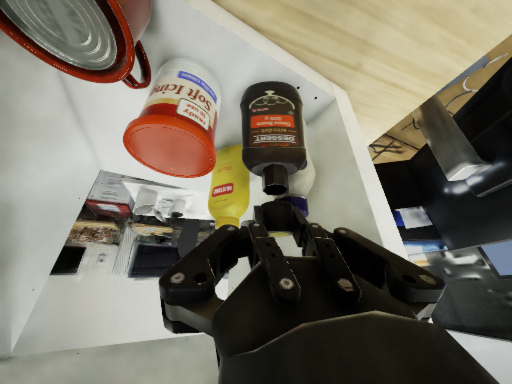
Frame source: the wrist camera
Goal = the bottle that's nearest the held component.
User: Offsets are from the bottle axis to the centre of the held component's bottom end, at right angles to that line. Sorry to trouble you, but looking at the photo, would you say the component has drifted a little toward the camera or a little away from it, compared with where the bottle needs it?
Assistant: away
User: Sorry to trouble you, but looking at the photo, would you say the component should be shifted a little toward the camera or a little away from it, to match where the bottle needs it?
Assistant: toward
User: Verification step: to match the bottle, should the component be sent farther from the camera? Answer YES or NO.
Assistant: NO
